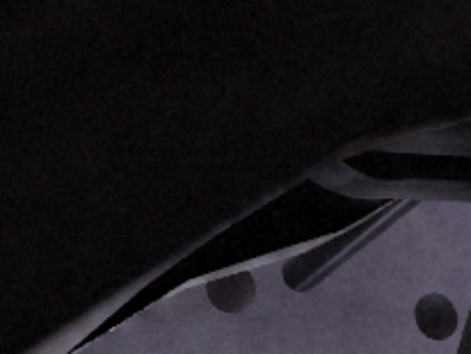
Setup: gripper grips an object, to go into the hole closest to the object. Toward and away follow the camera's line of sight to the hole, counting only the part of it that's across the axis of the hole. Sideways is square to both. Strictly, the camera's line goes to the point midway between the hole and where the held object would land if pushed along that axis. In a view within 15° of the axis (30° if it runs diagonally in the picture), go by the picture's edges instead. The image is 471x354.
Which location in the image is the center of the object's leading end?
(298, 275)
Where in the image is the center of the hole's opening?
(231, 287)
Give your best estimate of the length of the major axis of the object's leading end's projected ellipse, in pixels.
40 px
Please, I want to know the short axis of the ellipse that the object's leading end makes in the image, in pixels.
38 px
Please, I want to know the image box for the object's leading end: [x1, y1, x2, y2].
[278, 255, 317, 295]
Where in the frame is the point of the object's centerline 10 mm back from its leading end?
(333, 245)
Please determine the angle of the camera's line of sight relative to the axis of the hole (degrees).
30°
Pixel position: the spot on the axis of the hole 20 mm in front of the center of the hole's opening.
(308, 218)
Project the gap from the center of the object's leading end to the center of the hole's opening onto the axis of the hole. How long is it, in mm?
4.6 mm
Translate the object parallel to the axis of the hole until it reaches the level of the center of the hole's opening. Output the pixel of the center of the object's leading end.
(280, 289)
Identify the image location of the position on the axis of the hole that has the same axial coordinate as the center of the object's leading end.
(248, 272)
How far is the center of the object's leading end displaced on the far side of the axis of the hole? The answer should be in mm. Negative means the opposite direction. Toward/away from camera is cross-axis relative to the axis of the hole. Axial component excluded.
4.5
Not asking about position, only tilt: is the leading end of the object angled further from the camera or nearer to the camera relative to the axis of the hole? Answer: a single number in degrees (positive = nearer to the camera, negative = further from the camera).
-4
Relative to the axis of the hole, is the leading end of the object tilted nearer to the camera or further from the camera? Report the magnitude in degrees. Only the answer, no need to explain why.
further, 4°
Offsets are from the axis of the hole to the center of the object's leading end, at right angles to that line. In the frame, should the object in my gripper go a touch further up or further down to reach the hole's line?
up
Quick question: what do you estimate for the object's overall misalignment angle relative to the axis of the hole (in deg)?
4°
